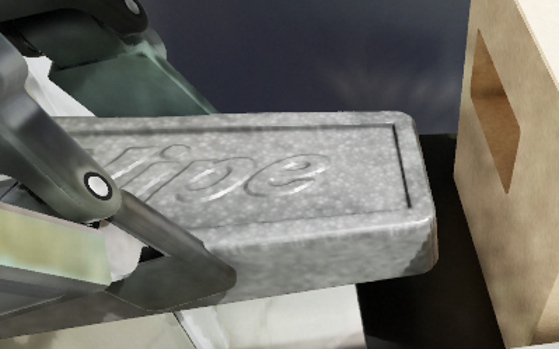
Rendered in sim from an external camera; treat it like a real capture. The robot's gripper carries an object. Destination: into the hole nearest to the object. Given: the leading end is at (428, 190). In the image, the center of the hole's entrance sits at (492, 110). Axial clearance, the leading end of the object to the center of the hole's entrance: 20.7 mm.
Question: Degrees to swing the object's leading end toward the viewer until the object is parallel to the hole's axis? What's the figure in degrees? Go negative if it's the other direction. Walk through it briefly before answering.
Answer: If it were straight, the object would be seen about 82° from end-on
It's seen about 84° from end-on
Its tail end leans 84 - 82 = 2° away from the viewer, so its leading end points toward the viewer
So: -2
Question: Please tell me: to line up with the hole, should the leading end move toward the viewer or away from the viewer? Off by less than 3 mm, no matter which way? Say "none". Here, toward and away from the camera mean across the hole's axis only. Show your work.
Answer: Leading end at (428, 190), hole at (492, 110)
Gap along the axis ≈ 20.7 mm
Pushed straight in, it lands at (489, 185)
Its miss has a component of 10.2 px away from the viewer
Scale that way ≈ 0.77 px/mm
Offset = 10.2 / 0.77 = 13.2 mm
So: Toward
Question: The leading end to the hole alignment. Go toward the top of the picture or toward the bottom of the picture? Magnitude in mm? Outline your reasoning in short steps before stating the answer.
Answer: Leading end at (428, 190), hole at (492, 110)
Gap along the axis ≈ 20.7 mm
Pushed straight in, it lands at (489, 185)
Its miss has a component of 74.4 px toward the bottom of the picture
Scale that way ≈ 2.92 px/mm
Offset = 74.4 / 2.92 = 25.5 mm
So: Up, 25.5 mm
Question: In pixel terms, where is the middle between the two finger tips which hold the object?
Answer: (211, 218)
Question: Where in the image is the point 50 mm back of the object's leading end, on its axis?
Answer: (247, 205)
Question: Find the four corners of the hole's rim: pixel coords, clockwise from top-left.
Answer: (477, 24), (521, 132), (507, 198), (469, 93)
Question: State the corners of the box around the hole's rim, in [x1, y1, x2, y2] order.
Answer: [469, 24, 521, 198]
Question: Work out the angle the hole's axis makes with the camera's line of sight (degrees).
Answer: 75°
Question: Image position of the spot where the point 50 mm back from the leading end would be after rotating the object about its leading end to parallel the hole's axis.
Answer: (246, 205)
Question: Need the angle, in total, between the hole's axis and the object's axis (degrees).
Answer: 2°
